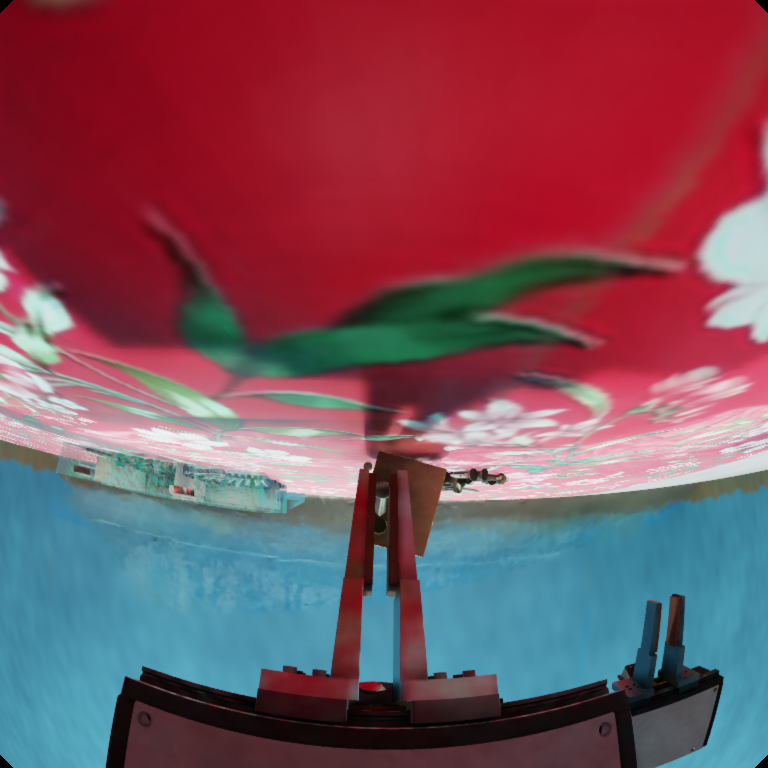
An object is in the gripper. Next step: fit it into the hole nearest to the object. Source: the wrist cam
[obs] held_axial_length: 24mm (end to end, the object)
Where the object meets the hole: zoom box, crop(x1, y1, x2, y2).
crop(320, 460, 420, 560)
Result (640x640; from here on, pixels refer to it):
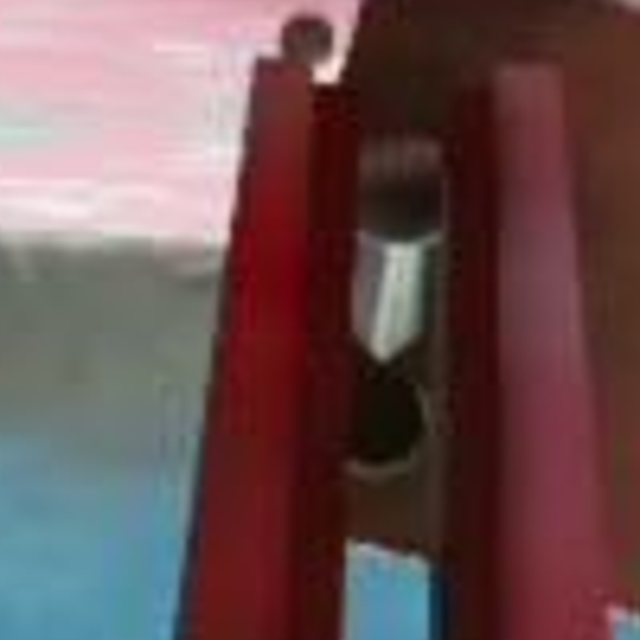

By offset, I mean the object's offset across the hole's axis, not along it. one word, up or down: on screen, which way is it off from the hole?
up

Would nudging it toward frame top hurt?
Yes

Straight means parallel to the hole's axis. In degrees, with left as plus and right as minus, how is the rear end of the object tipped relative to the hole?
-2°

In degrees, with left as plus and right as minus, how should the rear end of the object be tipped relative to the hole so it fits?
+2°

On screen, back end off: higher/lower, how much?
Higher, 26°
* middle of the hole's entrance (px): [376, 424]
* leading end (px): [381, 357]
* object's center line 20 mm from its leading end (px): [395, 220]
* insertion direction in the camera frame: [-0.02, 0.35, 0.94]
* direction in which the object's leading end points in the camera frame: [-0.05, 0.73, 0.68]

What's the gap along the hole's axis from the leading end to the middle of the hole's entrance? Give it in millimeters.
Unclear when looking along the axis: roughly 0 to 5 mm. A look from the side would help.
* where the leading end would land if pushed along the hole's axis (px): [381, 357]
